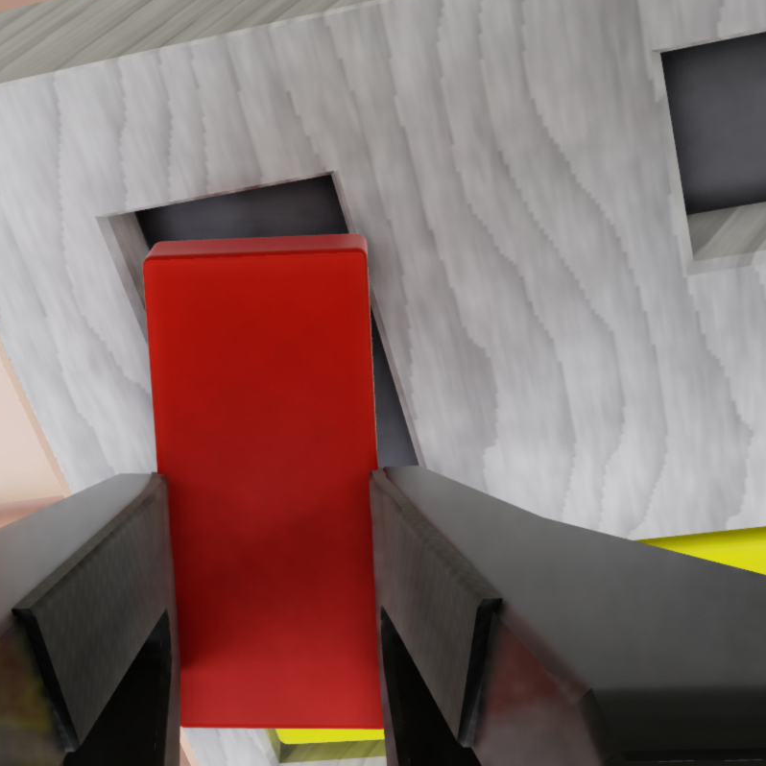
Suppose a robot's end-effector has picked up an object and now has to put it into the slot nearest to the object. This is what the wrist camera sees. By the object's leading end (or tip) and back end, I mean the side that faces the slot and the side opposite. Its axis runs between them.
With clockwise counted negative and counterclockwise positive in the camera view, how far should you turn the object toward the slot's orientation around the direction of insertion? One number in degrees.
+11°
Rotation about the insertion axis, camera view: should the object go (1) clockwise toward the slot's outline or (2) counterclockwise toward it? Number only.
2
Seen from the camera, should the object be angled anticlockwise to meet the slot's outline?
Yes
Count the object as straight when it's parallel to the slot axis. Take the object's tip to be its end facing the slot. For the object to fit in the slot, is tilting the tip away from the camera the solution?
No
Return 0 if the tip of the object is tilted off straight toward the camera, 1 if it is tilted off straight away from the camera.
1
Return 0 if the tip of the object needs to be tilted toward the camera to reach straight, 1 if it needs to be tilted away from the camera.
0
